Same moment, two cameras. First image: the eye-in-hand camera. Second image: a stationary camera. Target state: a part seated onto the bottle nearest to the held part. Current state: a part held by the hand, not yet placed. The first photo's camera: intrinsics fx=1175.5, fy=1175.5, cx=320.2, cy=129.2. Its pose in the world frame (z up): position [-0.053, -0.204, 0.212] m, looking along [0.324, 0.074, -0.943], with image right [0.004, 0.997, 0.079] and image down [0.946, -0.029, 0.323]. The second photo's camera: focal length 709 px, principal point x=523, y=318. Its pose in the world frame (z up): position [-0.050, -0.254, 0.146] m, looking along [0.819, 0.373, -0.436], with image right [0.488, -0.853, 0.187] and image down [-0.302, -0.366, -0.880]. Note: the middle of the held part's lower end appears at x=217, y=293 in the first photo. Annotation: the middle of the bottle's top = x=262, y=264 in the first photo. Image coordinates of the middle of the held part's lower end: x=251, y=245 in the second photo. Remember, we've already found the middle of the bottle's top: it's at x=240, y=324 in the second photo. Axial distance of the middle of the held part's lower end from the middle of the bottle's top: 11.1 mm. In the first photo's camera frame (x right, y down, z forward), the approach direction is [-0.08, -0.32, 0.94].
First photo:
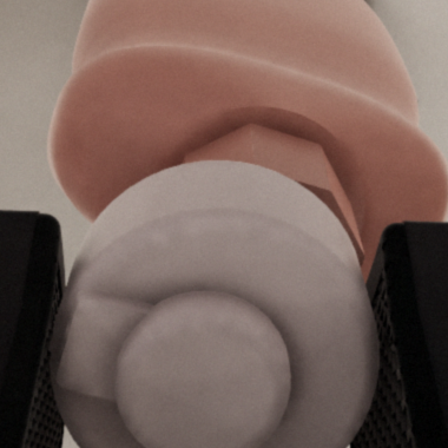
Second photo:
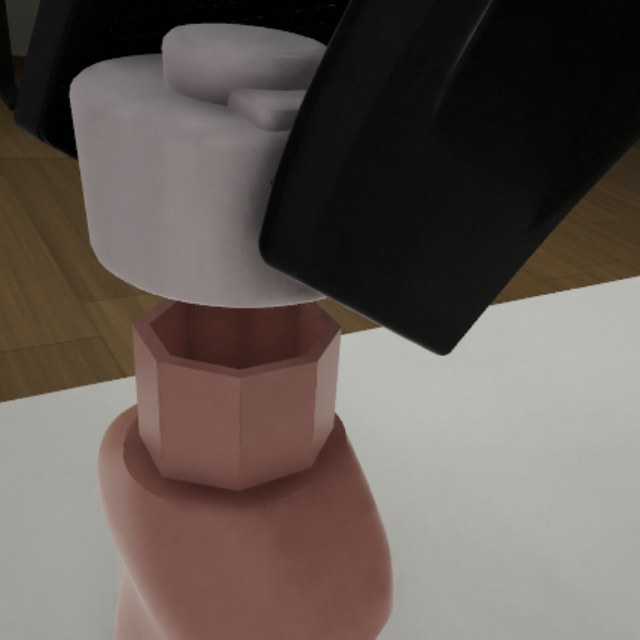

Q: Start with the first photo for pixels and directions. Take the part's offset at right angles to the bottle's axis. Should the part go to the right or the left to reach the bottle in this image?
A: The right
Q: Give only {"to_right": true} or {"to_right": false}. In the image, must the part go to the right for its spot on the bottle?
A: {"to_right": true}
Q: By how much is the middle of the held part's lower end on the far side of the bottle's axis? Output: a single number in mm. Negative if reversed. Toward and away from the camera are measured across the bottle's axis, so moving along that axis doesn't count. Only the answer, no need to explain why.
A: -3
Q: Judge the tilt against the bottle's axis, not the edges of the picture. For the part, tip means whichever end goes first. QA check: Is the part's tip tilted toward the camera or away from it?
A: The tip is tilted 3° away from the camera.
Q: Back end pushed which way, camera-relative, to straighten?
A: Away from the camera.
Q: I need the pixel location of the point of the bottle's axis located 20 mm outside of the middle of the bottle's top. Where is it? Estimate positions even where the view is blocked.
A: x=270, y=370
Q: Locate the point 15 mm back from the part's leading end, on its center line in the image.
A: x=216, y=374
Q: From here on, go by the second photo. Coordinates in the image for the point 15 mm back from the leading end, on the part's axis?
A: x=247, y=79
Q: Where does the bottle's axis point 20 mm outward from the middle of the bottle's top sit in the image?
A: x=243, y=135
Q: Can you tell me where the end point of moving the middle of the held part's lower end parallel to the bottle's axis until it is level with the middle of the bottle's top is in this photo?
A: x=249, y=348
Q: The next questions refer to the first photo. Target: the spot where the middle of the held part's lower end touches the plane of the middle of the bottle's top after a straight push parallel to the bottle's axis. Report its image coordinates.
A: x=218, y=241
